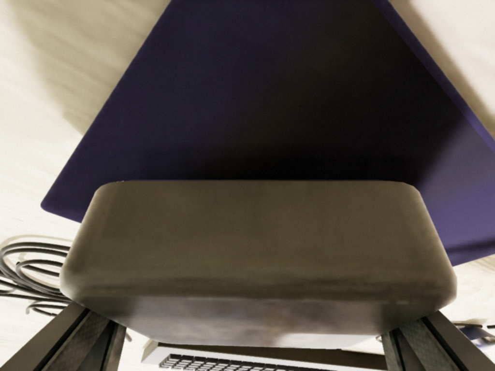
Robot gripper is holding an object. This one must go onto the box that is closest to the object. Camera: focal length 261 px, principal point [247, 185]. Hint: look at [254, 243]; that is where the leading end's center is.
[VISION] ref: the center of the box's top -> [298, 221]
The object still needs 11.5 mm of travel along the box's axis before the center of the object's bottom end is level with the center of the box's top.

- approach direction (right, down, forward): [0.04, -0.72, 0.70]
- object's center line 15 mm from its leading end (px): [253, 284]
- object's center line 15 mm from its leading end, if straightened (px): [253, 282]
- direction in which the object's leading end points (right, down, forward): [0.03, -0.79, 0.62]

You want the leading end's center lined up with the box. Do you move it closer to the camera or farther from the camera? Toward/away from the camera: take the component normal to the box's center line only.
farther
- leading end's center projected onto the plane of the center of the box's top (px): [254, 218]

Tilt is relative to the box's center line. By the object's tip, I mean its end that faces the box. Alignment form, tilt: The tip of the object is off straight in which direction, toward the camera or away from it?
The tip is off straight by 6° toward the camera.

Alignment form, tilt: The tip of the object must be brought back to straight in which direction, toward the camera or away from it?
The tip must be brought back 6° away from the camera.
